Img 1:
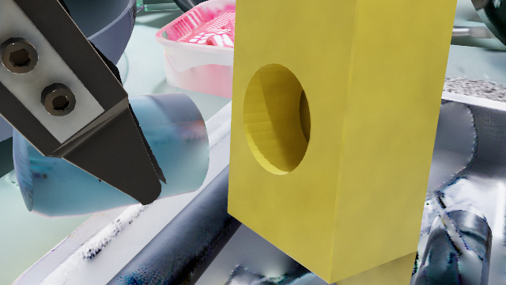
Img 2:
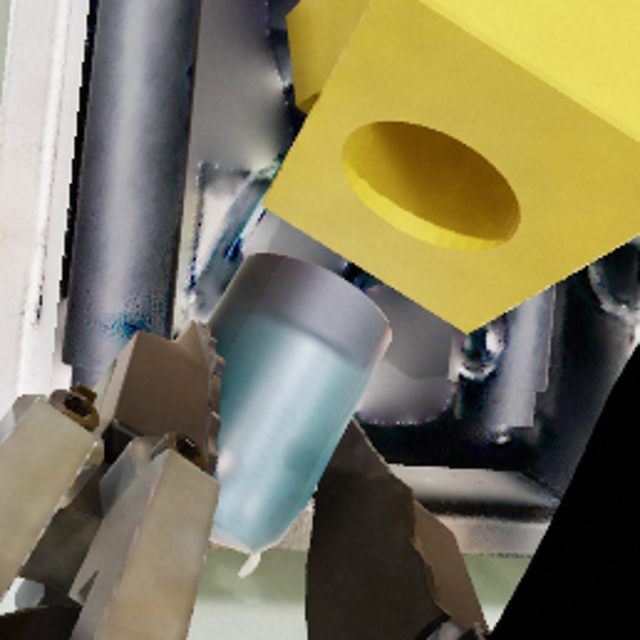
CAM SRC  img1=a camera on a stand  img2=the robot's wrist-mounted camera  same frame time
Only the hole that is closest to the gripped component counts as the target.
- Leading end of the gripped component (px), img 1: (185, 142)
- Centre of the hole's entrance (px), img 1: (273, 119)
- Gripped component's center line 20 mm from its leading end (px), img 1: (120, 152)
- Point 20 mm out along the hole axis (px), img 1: (219, 125)
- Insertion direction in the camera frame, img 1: [0.82, -0.11, 0.56]
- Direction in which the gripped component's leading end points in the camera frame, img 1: [0.81, -0.13, 0.57]
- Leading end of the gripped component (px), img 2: (316, 300)
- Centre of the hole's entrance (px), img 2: (427, 190)
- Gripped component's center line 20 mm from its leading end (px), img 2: (264, 395)
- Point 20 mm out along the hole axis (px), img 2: (379, 277)
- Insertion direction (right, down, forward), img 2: [0.48, -0.82, 0.31]
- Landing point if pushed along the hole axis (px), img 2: (383, 183)
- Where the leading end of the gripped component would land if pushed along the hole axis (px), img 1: (259, 133)

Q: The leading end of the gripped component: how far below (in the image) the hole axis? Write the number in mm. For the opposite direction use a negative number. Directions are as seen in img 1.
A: 4

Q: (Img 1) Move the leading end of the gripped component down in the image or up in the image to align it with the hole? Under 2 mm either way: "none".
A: Up

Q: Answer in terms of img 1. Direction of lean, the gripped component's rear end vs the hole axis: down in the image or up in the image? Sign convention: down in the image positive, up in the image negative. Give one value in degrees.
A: 1

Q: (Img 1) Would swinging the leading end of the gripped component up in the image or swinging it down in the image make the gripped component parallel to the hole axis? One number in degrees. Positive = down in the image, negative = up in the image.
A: 1

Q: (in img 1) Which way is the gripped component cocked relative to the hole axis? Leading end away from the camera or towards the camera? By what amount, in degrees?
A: 1° away

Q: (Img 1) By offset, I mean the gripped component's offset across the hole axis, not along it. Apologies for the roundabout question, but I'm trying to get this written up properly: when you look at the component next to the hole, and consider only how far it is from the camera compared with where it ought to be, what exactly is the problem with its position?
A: It's too far from the camera

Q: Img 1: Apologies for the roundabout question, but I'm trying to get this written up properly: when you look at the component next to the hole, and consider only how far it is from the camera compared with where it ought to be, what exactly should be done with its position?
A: Move it closer to the camera

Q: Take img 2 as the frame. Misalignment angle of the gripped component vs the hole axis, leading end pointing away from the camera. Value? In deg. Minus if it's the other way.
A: -1
